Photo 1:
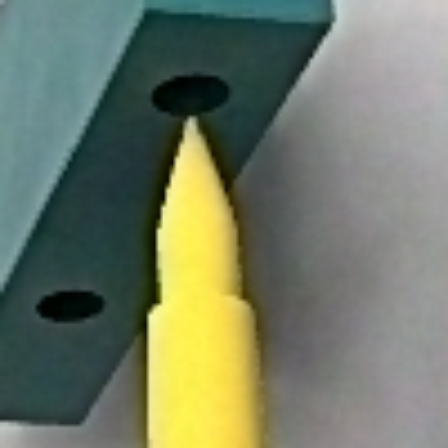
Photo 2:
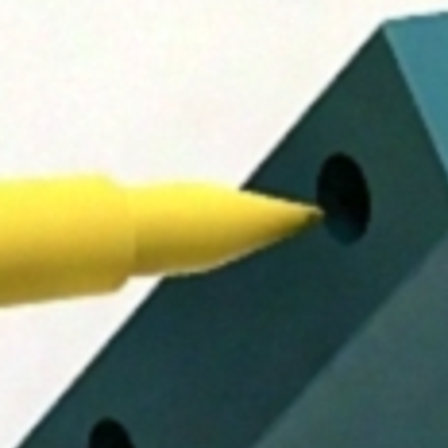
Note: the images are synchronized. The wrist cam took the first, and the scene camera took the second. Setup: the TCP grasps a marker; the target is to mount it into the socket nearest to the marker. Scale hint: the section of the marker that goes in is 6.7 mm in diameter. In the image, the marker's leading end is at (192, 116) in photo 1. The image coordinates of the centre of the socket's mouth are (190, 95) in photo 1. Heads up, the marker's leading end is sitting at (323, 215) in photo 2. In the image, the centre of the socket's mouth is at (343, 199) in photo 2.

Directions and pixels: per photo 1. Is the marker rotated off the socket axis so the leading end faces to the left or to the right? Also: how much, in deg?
3° right
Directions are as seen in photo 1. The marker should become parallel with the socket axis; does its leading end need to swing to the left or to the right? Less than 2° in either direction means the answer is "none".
left
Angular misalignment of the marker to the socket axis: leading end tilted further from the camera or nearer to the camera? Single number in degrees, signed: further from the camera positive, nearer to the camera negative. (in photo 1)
1
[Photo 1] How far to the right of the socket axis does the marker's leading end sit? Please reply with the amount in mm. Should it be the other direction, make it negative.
-0.1
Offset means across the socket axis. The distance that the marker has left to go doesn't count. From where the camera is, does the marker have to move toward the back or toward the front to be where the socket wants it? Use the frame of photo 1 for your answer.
front
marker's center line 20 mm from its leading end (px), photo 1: (200, 298)
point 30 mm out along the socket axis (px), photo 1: (220, 372)
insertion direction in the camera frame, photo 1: [-0.06, -0.89, 0.46]
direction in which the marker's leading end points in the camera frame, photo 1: [-0.01, -0.88, 0.47]
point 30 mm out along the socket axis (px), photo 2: (49, 242)
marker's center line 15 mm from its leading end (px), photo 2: (174, 228)
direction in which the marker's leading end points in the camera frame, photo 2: [0.83, -0.09, 0.55]
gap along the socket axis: 1.5 mm
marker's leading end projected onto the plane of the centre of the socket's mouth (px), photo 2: (337, 213)
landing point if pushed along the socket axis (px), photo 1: (190, 103)
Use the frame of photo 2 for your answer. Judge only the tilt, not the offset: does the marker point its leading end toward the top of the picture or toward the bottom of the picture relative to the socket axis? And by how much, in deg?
3° down
